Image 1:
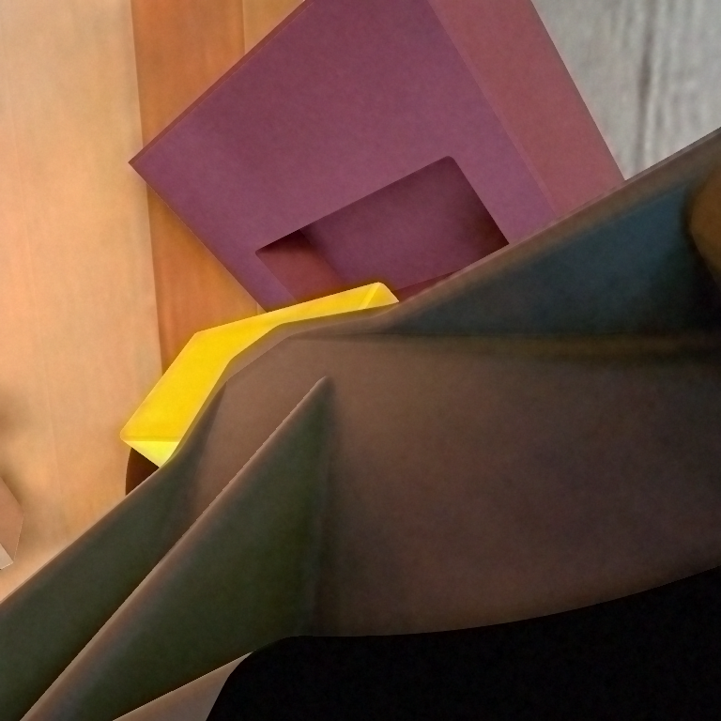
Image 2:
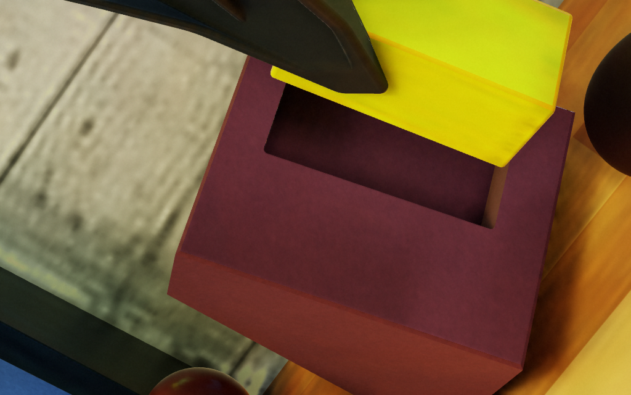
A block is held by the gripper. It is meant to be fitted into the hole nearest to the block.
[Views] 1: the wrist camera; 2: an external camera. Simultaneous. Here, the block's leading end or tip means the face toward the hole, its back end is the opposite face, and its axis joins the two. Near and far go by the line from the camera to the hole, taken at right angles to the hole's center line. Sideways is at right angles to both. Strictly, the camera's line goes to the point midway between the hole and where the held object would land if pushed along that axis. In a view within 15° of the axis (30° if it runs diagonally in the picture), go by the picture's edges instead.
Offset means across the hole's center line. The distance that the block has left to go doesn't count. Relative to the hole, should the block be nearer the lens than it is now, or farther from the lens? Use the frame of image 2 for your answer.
Farther
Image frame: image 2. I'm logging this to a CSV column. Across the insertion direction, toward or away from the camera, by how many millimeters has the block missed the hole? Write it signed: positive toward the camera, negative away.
3.7
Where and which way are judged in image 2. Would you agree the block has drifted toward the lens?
Yes
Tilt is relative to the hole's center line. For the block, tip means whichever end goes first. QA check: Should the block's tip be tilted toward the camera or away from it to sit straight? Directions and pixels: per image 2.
The tip should be tilted 4° away from the camera.
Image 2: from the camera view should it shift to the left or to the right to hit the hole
to the right
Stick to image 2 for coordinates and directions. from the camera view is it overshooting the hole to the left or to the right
to the left
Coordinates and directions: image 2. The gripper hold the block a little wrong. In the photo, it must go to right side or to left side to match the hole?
Right side
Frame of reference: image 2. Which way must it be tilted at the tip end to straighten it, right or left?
right
